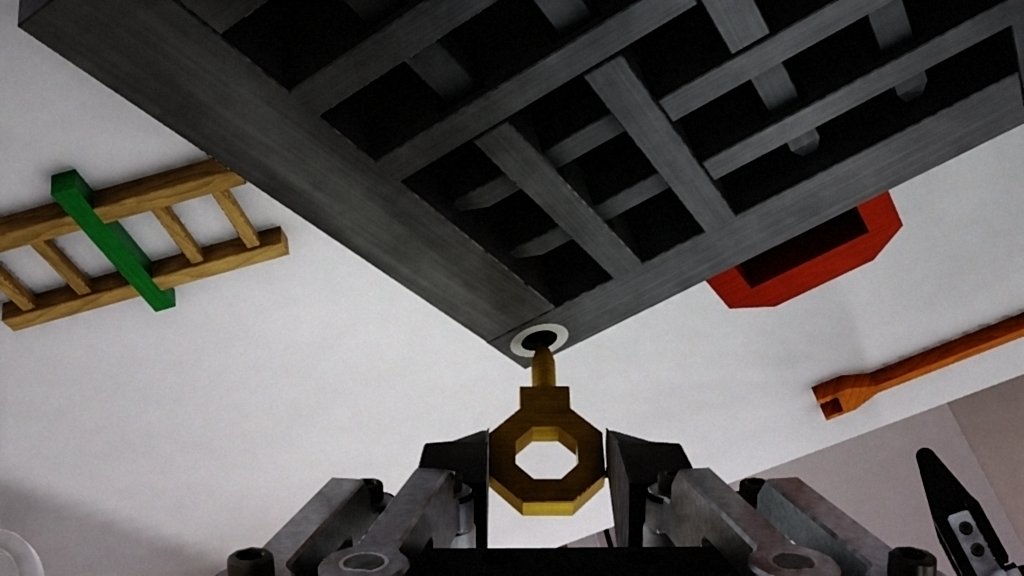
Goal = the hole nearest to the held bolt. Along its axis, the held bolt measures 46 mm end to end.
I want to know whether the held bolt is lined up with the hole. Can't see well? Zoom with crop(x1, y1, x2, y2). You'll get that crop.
crop(480, 300, 640, 460)
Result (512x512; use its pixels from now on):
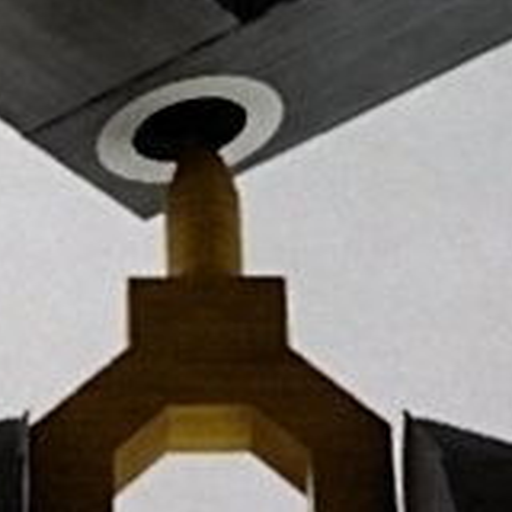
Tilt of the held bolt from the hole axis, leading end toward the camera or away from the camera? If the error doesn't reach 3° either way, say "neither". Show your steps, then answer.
If it were straight, the held bolt would be seen about 61° from end-on
It's seen about 50° from end-on
Its back end leans 61 - 50 = 11° toward the camera, so its leading end points away from the camera
Final answer: Away
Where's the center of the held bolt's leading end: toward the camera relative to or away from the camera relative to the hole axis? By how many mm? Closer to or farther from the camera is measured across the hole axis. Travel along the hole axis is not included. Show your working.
Leading end at [201, 160], hole at [190, 129]
Gap along the axis ≈ 3.0 mm
Pushed straight in, it lands at [192, 128]
Its miss has a component of 0.4 px toward the camera
Scale that way ≈ 6.34 px/mm
Offset = 0.4 / 6.34 = 0.1 mm
Final answer: Toward, 0.1 mm
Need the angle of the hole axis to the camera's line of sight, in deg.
60°
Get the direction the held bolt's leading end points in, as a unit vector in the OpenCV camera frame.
[0.00, -0.72, 0.69]
